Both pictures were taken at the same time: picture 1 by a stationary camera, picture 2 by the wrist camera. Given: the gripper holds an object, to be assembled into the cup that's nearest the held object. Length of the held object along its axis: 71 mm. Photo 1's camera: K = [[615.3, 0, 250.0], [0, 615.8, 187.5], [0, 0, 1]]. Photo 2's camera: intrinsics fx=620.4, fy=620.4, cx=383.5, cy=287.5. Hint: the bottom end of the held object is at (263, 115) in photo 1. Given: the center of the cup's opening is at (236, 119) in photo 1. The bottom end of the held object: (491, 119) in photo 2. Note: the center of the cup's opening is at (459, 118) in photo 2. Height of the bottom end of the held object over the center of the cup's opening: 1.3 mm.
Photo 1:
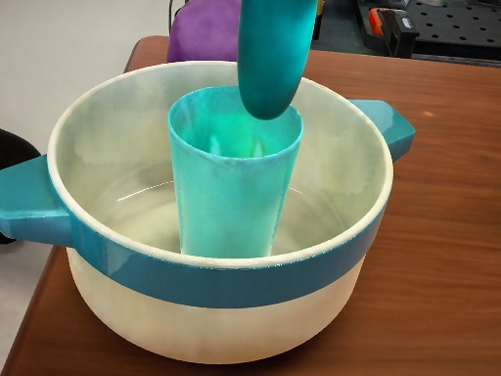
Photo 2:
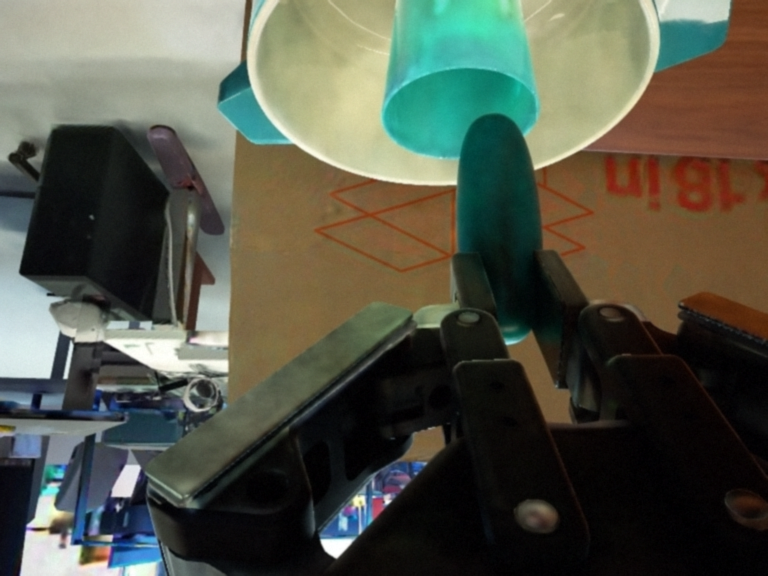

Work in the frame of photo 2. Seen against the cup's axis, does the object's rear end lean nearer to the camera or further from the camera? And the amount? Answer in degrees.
1 degree further
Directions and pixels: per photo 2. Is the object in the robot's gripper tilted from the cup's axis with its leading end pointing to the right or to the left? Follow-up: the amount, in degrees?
0 degrees
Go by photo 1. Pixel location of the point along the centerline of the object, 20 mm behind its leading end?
(269, 65)
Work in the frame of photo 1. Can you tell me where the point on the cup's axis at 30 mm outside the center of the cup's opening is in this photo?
(243, 41)
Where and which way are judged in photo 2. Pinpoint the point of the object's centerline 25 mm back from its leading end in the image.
(495, 192)
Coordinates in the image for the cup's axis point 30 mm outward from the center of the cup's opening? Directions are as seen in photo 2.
(462, 205)
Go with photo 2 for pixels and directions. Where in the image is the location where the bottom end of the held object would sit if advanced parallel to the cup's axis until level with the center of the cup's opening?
(491, 115)
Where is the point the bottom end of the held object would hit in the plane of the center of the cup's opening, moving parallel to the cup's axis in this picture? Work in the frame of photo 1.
(263, 118)
